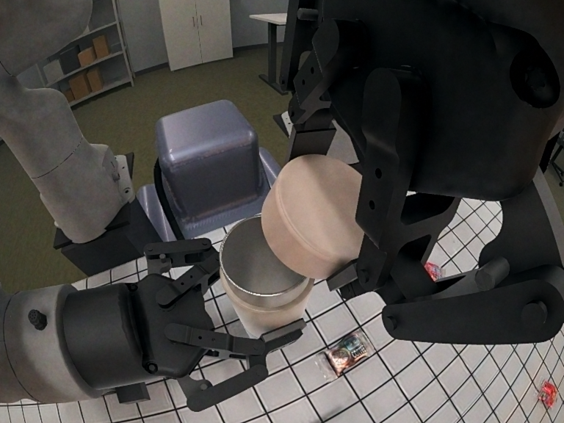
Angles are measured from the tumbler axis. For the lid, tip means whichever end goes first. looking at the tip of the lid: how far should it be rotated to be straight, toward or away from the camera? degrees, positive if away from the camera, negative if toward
-6°
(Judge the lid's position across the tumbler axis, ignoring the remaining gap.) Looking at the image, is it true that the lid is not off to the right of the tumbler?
No
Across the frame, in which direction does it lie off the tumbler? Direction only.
right
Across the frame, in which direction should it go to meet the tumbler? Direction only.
left
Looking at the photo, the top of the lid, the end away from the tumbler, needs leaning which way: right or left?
left
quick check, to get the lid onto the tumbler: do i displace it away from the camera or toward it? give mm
toward the camera, 12.4 mm
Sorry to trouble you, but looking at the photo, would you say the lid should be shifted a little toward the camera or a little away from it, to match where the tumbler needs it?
toward
